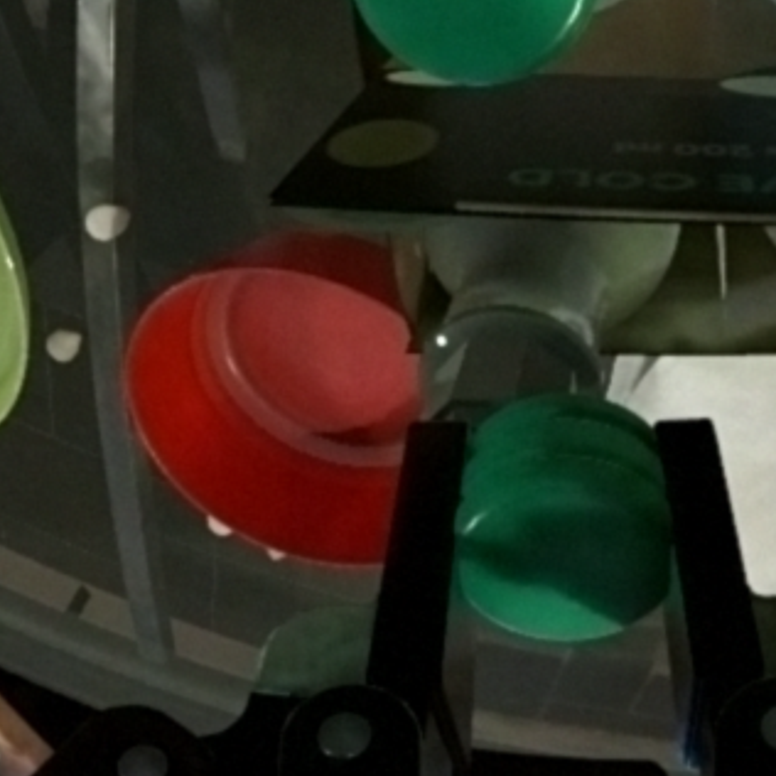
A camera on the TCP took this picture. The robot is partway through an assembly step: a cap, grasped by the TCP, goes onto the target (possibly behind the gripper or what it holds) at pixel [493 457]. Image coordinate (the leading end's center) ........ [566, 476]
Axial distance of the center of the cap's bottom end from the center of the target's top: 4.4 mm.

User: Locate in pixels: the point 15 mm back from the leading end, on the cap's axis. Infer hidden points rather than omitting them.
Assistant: [565, 562]

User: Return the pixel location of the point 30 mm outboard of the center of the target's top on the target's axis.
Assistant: [452, 645]

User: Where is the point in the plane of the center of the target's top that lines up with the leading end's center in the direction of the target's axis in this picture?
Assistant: [569, 452]

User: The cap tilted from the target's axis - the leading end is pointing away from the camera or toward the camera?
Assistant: Away

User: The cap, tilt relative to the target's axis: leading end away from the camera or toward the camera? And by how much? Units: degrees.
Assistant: Away, 4 degrees

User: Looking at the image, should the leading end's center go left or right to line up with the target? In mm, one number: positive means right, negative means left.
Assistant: -9.3

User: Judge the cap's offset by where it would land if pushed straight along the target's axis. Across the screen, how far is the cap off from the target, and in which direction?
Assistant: 9.3 mm to the right

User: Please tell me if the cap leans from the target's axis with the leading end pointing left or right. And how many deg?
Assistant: Left, 4 degrees

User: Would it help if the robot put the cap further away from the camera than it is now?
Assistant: Yes

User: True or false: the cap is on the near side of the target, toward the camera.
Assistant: True
